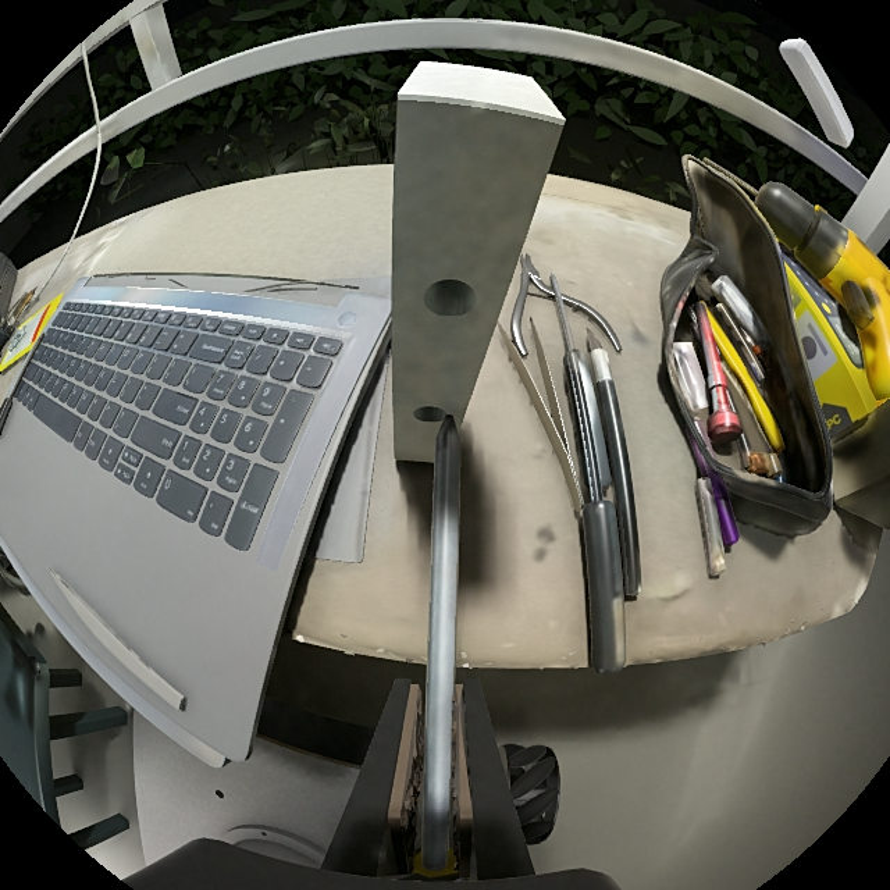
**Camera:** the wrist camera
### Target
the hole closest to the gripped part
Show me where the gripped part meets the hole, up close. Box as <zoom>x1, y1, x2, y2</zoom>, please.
<zoom>400, 380, 540, 520</zoom>
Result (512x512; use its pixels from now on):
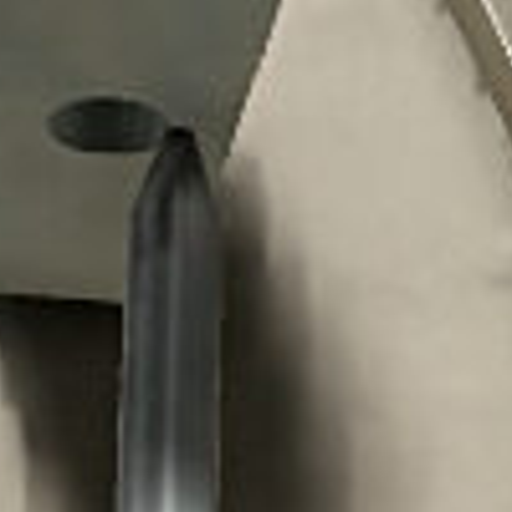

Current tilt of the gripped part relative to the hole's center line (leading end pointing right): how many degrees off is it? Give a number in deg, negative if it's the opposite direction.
-1

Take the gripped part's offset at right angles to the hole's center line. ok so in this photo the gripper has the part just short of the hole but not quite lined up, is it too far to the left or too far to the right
too far to the right
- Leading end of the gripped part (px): (178, 125)
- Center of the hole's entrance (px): (108, 128)
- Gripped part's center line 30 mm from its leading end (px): (167, 465)
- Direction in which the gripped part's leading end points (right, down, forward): [0.03, -0.92, 0.39]
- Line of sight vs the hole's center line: 62°
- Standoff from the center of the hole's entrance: 1 mm
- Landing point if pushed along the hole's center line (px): (178, 117)
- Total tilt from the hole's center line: 1°
